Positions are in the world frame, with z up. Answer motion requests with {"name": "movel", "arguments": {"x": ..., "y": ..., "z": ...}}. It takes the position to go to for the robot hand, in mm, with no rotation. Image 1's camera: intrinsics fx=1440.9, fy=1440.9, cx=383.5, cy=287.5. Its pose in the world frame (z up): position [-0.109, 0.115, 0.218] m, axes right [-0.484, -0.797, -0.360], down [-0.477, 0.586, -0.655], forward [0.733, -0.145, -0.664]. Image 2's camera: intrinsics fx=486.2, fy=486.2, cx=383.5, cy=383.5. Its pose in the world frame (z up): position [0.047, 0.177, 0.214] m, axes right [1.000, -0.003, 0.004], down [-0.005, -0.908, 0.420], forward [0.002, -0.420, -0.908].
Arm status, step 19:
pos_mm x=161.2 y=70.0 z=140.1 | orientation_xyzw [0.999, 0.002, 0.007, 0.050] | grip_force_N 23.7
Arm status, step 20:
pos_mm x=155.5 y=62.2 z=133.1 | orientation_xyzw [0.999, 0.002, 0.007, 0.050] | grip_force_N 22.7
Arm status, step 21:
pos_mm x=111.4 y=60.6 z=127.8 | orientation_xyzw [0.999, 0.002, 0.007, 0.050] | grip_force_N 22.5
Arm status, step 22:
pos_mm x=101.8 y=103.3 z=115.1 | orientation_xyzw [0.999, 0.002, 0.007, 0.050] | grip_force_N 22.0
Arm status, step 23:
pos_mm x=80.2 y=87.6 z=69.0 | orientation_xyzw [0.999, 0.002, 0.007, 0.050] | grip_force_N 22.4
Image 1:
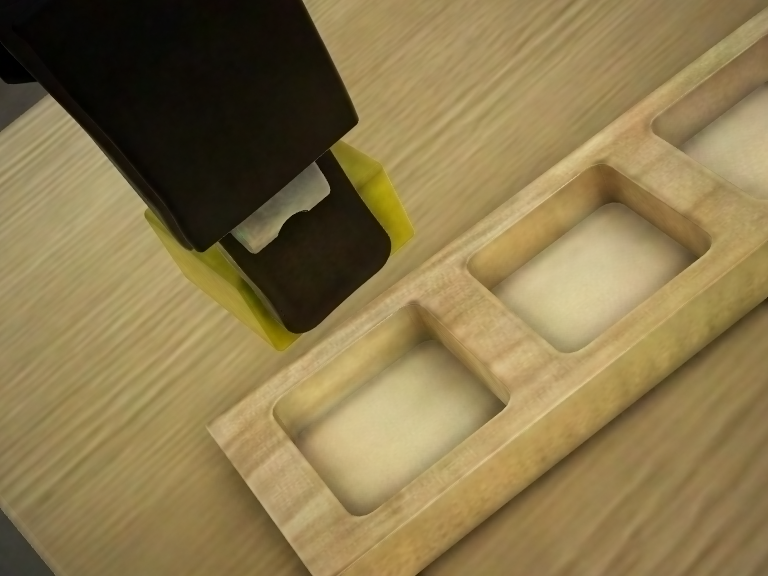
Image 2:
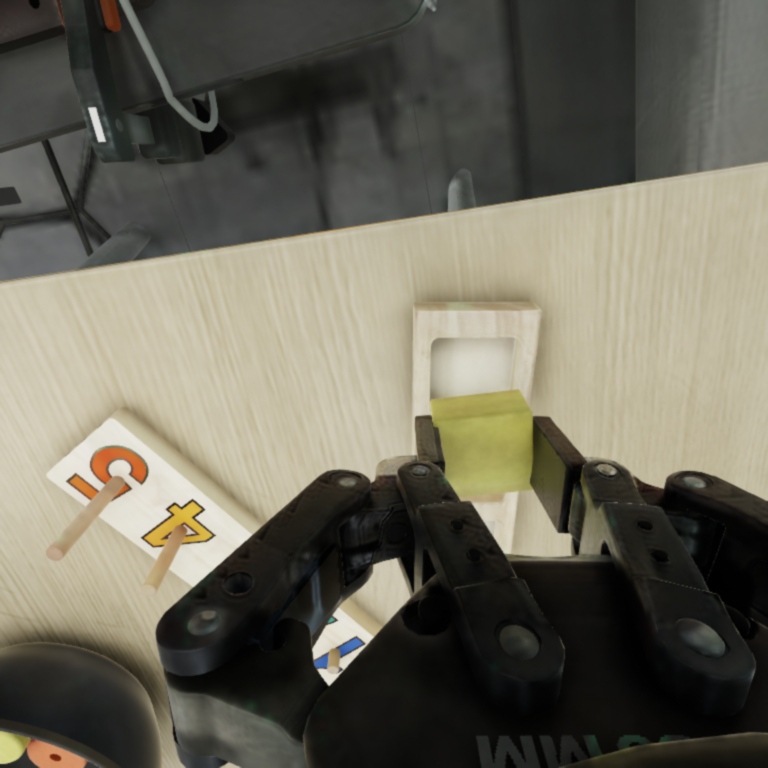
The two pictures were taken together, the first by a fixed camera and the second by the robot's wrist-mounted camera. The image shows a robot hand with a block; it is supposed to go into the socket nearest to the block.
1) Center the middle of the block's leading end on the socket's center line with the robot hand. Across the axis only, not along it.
{"name": "movel", "arguments": {"x": 87.6, "y": 86.3, "z": 69.0}}

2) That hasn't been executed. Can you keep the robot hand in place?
{"name": "movel", "arguments": {"x": 80.2, "y": 87.6, "z": 69.0}}
